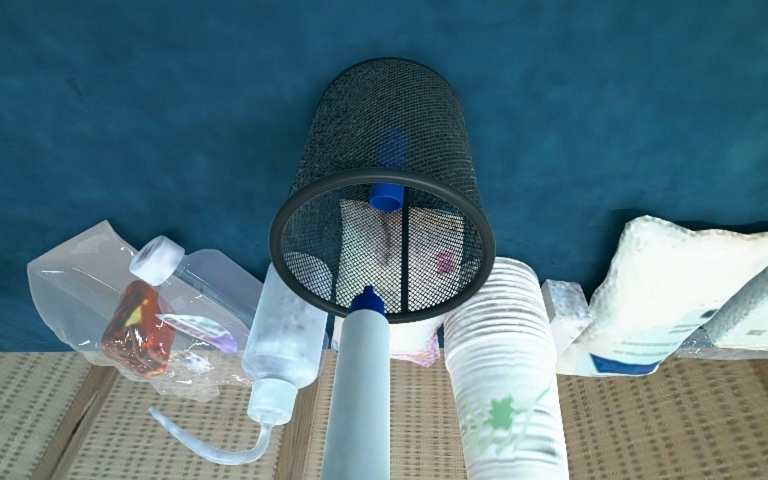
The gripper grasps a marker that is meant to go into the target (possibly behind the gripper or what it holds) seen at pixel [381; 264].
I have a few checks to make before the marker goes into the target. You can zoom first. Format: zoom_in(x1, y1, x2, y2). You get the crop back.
zoom_in(140, 30, 590, 480)
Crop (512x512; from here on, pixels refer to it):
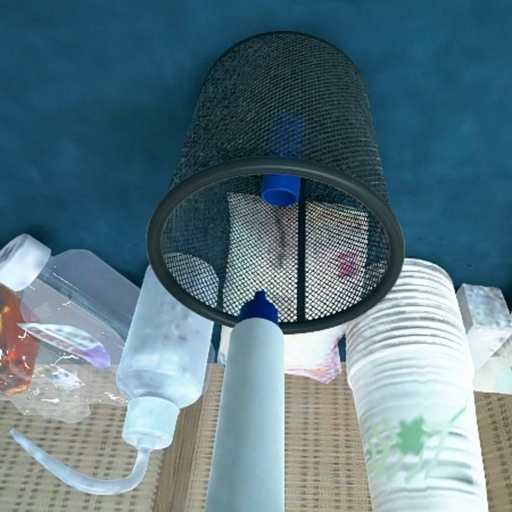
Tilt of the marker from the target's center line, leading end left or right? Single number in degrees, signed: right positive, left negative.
-1
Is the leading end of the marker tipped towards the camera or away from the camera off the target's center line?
Away
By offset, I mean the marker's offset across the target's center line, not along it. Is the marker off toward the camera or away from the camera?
away from the camera
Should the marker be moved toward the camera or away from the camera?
toward the camera
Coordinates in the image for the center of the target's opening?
(274, 266)
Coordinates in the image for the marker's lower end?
(260, 294)
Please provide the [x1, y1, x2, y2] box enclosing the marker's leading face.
[254, 289, 266, 299]
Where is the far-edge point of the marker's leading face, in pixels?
(259, 299)
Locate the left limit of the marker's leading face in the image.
(254, 294)
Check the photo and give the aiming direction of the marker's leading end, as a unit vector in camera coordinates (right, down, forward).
[0.01, -0.49, 0.87]
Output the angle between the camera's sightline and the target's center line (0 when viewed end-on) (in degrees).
50 degrees
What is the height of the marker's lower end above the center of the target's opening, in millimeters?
8.3 mm
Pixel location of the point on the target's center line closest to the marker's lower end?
(273, 284)
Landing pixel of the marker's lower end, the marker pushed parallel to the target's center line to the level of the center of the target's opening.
(261, 276)
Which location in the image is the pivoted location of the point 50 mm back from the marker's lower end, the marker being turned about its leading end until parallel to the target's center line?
(247, 437)
